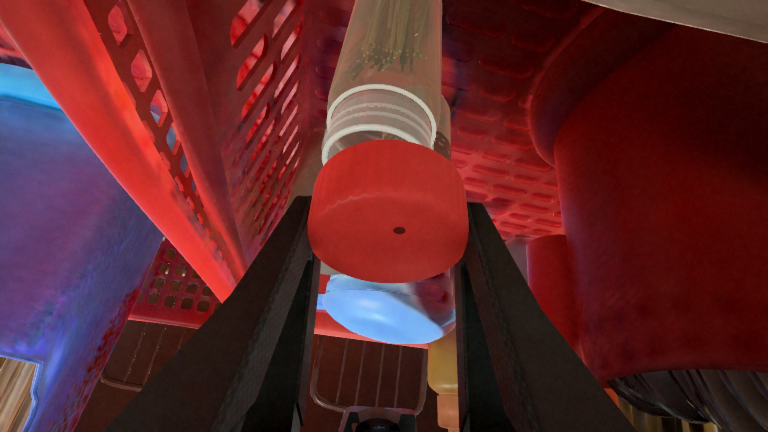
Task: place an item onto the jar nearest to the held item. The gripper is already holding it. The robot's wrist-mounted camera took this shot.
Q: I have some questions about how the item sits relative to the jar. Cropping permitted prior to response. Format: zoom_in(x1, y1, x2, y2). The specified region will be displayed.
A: zoom_in(250, 40, 500, 290)
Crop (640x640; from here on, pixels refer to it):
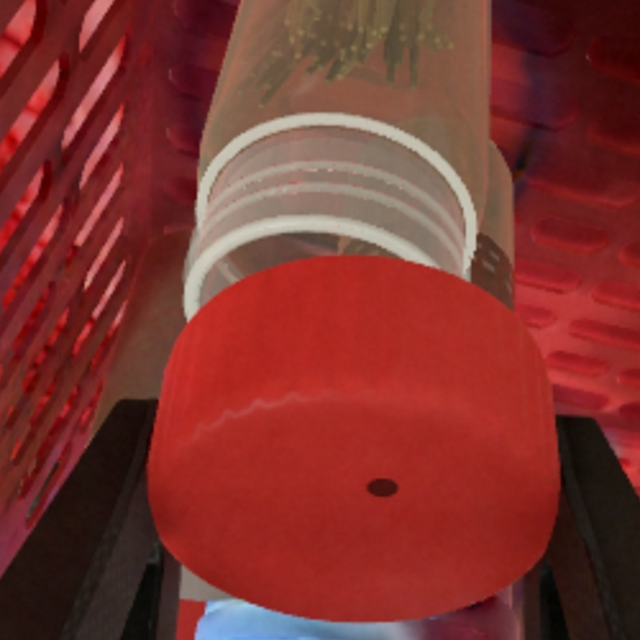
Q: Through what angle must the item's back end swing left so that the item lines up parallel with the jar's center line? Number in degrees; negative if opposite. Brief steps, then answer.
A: Leading end at (356, 407)
10 mm back along its center line: (353, 477)
If it were straight, that would be at (348, 484)
The difference has a component of 4.1 px right
At about 9.43 px/mm, that's 4.1 / 9.43 = 0.4 mm
Its back end leans asin(0.4 / 10) = 2° that way, so its leading end points left
Answer: 2
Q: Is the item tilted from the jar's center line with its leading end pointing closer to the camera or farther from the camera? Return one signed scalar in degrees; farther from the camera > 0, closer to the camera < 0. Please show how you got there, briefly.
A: Leading end at (356, 407)
10 mm back along its center line: (353, 477)
If it were straight, that would be at (348, 484)
The difference has a component of 6.2 px closer to the camera
At about 4.65 px/mm, that's 6.2 / 4.65 = 1.3 mm
Its back end leans asin(1.3 / 10) = 7° that way, so its leading end points farther from the camera
Answer: 7
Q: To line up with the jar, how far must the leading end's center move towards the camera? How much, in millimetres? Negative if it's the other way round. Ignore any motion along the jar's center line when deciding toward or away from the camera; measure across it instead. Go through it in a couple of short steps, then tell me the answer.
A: Leading end at (356, 407), jar at (322, 327)
Gap along the axis ≈ 12.7 mm
Pushed straight on, it lands at (366, 321)
Its miss has a component of 12.2 px closer to the camera
Scale that way ≈ 5.33 px/mm
Offset = 12.2 / 5.33 = 2.3 mm
Answer: -2.3
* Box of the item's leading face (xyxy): [165, 253, 549, 515]
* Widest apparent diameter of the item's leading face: 385 px
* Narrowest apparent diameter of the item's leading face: 260 px
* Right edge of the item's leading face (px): (543, 425)
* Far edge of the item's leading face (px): (340, 514)
